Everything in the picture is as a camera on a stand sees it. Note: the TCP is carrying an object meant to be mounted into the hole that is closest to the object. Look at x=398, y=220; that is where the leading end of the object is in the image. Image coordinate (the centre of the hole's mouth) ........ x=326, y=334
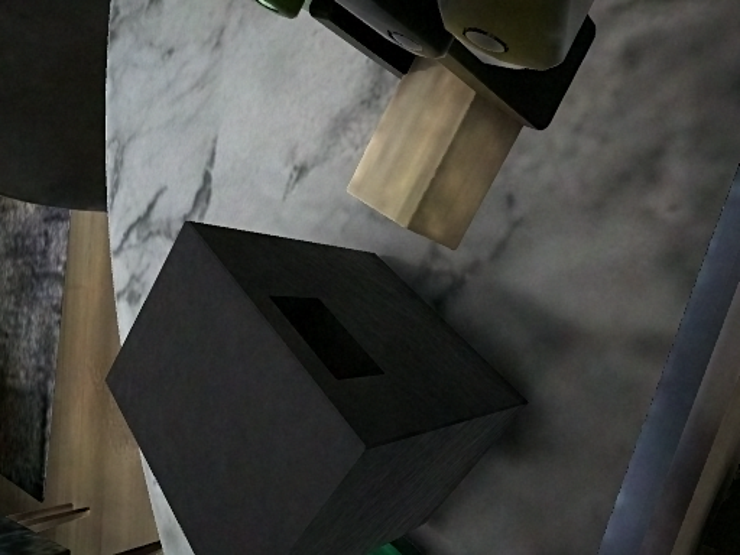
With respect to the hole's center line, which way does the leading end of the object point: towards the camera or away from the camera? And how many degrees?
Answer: Towards, 10°
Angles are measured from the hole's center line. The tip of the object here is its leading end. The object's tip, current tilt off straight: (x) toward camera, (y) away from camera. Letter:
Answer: x
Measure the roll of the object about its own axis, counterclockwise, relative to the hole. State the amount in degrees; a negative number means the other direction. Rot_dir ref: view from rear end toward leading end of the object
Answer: -18
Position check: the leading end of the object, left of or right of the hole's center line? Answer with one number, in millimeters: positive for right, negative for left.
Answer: -1
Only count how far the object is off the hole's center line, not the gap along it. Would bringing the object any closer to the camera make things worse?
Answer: Yes
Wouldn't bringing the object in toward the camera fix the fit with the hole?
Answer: No
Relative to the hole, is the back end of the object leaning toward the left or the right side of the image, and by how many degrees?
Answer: Toward the left side, 6 degrees
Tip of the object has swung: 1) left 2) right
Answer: 2
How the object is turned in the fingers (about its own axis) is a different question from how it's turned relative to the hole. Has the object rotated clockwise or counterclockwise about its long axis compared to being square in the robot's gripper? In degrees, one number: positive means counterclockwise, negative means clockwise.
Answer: -11
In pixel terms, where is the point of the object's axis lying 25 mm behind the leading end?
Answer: x=454, y=111
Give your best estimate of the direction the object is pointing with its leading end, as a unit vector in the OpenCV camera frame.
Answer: [-0.45, 0.88, 0.17]
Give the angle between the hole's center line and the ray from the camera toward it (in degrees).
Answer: 64°
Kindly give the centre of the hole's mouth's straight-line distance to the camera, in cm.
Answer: 13.3 cm
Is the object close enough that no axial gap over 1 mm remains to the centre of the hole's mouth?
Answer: No
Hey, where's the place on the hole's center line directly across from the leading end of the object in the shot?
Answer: x=401, y=220
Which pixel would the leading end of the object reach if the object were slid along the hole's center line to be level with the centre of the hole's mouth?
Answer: x=322, y=335
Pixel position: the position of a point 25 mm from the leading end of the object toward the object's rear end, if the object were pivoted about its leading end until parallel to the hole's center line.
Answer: x=465, y=116
